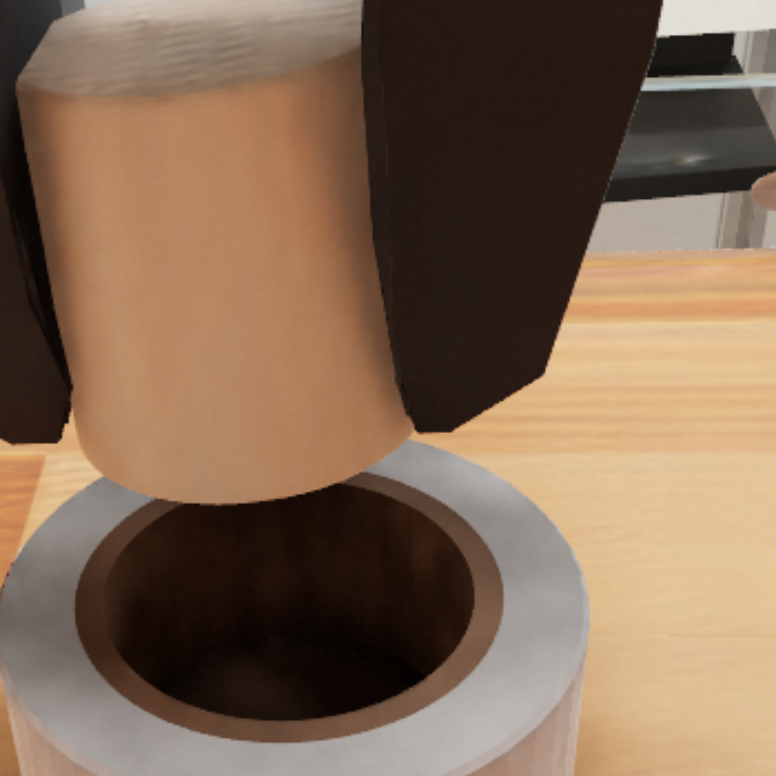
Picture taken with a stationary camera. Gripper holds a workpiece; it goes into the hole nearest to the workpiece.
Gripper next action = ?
Swing the workpiece's top 4° to the right and 5° toward the viewer, pivoting on its bottom. Move the workpiece 2.0 mm to the right and 8.4 mm toward the viewer. Then guide it straight in.
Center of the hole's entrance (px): (286, 589)
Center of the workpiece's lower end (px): (251, 413)
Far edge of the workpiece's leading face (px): (249, 337)
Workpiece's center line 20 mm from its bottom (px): (219, 174)
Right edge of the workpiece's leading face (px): (428, 392)
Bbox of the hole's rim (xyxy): [102, 480, 474, 719]
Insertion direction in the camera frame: [0.08, 0.76, 0.64]
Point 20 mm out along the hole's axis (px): (275, 379)
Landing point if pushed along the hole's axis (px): (259, 527)
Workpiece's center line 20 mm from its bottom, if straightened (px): (237, 183)
